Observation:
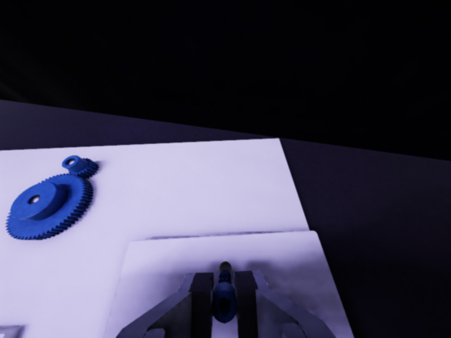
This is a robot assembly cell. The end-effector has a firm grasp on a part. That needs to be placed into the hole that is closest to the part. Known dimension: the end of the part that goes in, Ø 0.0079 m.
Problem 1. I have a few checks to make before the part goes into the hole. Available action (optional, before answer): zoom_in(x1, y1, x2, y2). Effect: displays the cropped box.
zoom_in(180, 238, 280, 338)
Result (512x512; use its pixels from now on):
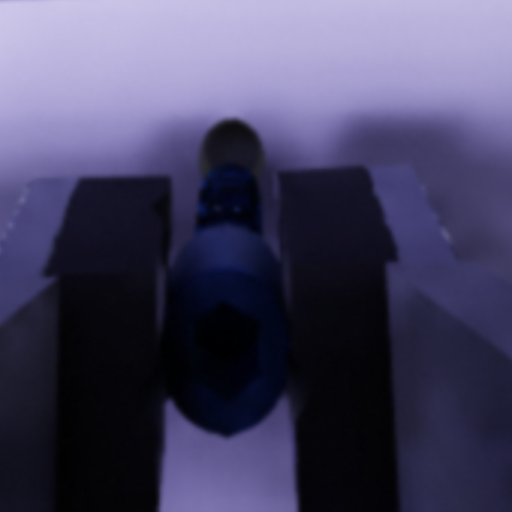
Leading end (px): (229, 196)
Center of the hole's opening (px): (232, 157)
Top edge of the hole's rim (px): (232, 119)
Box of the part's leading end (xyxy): [199, 160, 260, 233]
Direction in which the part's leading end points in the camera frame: [0.01, 0.28, 0.96]
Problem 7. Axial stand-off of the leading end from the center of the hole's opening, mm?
Can't tell exactly from nearly end-on: probably 0 to 12 mm. A side view would settle it.
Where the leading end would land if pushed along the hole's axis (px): (230, 188)
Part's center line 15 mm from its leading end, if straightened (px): (228, 224)
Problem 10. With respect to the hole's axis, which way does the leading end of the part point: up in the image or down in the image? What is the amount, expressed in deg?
14 degrees up
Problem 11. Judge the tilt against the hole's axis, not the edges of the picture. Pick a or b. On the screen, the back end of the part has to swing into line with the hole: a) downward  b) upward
b
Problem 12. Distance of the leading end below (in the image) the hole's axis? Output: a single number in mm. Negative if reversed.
3.3
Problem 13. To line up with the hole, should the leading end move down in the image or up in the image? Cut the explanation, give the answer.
Up
